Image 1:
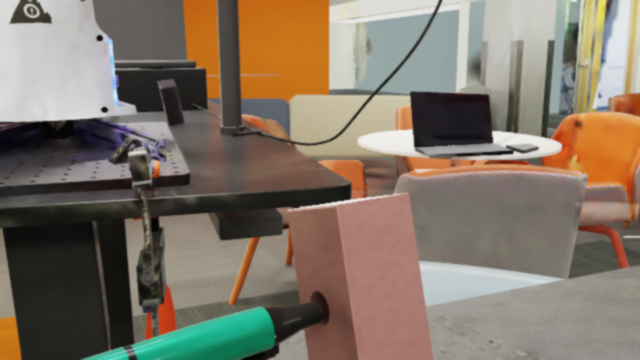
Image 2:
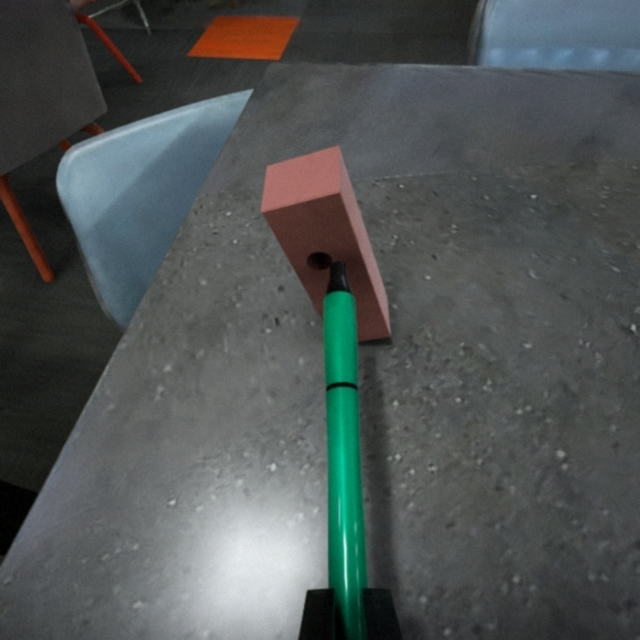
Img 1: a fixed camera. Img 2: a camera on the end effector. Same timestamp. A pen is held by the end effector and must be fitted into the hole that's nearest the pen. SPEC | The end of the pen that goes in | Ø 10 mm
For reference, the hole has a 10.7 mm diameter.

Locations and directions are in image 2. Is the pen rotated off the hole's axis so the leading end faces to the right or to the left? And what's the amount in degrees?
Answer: Left, 0.6°
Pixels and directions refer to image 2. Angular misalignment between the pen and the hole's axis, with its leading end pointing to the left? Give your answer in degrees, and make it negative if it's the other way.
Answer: 0.6
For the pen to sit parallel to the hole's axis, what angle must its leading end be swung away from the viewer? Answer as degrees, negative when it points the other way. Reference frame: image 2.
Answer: 1.0
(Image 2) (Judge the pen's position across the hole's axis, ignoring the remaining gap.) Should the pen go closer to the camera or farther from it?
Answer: Farther
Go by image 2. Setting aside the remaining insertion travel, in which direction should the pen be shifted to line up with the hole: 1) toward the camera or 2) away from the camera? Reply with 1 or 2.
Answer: 2
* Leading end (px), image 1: (318, 311)
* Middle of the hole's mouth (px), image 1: (319, 308)
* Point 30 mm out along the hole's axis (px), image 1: (229, 333)
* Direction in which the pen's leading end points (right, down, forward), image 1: [0.83, -0.13, 0.54]
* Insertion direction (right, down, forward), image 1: [0.84, -0.11, 0.53]
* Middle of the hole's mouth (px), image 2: (319, 261)
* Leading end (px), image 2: (338, 265)
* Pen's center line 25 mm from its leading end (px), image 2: (339, 317)
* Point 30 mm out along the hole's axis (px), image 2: (318, 321)
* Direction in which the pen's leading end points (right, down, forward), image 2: [0.00, -0.83, 0.56]
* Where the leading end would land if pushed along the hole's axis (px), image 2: (337, 255)
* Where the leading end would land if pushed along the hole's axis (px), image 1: (333, 307)
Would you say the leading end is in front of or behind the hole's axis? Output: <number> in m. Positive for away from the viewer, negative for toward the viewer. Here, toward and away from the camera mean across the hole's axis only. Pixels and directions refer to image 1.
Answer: -0.0082
